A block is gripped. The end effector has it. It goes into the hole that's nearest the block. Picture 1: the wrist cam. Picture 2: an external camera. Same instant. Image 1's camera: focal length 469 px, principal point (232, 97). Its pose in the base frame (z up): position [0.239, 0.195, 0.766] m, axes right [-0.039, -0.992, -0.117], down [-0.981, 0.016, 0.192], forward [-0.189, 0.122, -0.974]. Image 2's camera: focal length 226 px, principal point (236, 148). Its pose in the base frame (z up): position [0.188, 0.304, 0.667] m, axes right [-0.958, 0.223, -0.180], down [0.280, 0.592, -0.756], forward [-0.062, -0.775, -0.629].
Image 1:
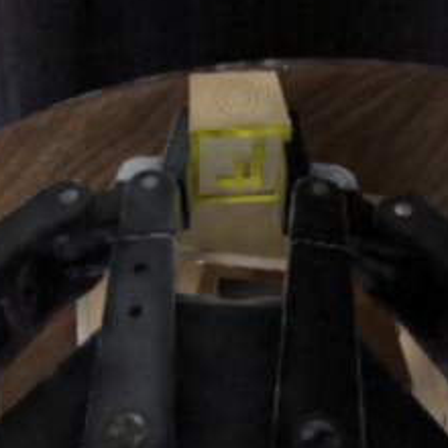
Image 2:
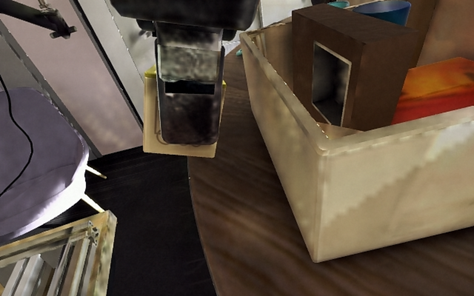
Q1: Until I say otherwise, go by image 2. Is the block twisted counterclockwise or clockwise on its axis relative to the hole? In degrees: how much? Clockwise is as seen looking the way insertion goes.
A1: counterclockwise, 12.4 degrees
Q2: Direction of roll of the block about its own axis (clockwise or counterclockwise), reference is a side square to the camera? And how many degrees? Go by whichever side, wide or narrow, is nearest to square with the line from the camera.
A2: clockwise, 16.8 degrees
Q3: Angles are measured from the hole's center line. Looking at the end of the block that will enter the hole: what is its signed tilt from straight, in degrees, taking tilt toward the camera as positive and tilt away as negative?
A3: -10.8°
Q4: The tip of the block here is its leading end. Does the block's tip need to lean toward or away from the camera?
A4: It needs to lean toward the camera.
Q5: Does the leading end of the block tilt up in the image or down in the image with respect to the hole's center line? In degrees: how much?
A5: down, 20.7 degrees
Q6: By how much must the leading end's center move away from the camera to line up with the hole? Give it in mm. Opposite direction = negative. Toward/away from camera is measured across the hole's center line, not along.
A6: 10.6
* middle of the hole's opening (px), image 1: (254, 307)
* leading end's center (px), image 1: (233, 168)
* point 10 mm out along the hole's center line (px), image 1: (255, 283)
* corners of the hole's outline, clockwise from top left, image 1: (218, 276), (298, 285), (298, 345), (202, 333)
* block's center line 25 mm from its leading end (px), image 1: (234, 108)
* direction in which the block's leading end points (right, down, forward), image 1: [0.00, 0.82, 0.57]
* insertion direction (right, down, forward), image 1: [-0.03, 0.98, 0.20]
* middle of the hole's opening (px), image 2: (327, 87)
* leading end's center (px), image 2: (216, 113)
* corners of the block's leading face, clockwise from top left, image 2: (218, 72), (227, 84), (214, 159), (209, 132)
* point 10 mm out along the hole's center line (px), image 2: (307, 92)
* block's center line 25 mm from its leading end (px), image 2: (158, 105)
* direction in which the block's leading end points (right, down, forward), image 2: [0.97, 0.09, 0.24]
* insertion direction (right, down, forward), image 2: [0.97, -0.24, 0.01]
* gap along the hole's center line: 55.8 mm
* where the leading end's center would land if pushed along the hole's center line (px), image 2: (337, 84)
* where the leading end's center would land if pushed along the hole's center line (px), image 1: (228, 314)
